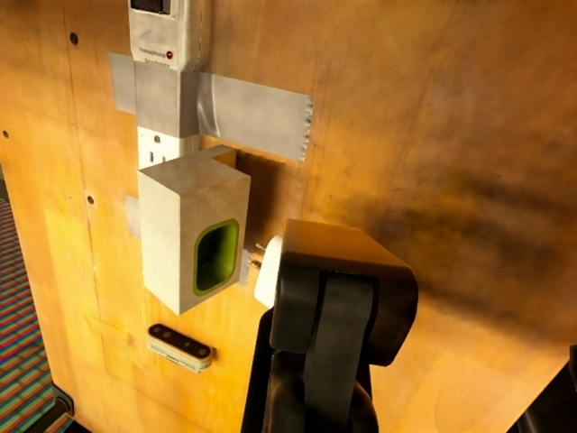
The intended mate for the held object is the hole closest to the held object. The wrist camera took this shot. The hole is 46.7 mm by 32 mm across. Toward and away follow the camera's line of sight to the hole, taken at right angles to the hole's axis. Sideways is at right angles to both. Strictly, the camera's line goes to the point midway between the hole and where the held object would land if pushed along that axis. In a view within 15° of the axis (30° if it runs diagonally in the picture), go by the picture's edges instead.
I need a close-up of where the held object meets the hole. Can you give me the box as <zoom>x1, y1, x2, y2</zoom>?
<zoom>130, 170, 320, 360</zoom>
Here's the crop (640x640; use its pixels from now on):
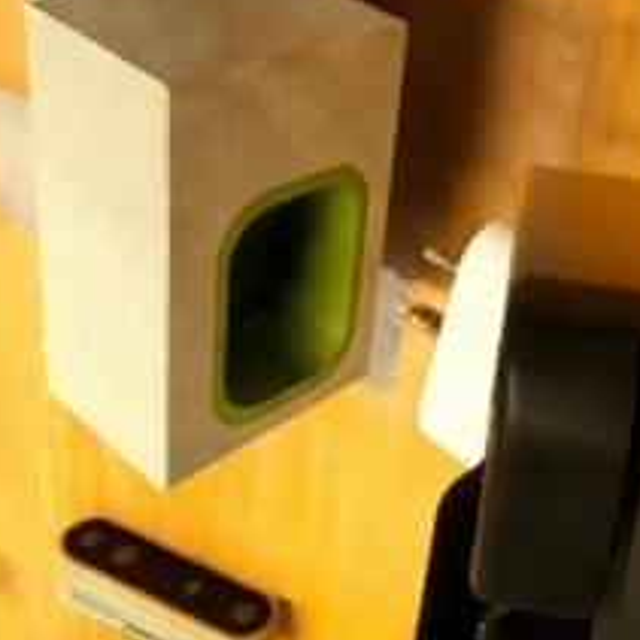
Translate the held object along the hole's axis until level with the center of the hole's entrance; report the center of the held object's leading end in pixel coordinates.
[314, 212]
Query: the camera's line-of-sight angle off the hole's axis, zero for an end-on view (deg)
53 degrees
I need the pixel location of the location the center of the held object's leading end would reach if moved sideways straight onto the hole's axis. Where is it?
[395, 368]
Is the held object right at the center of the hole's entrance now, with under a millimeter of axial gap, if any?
no
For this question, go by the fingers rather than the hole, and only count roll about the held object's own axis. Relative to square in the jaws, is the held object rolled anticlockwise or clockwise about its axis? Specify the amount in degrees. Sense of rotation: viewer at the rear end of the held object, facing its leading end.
clockwise, 10 degrees
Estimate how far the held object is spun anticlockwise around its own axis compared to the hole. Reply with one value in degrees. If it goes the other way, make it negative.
-11
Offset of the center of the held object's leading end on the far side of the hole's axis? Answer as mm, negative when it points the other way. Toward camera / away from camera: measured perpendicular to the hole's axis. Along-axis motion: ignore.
-9.9
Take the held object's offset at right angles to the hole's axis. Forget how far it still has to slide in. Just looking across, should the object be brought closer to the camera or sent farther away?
farther away
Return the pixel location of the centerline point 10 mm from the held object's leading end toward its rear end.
[462, 304]
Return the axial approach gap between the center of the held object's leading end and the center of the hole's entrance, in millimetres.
28.5 mm
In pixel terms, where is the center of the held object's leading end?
[421, 278]
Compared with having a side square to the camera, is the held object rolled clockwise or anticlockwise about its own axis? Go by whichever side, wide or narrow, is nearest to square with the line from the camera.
anticlockwise
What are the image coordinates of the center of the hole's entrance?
[293, 297]
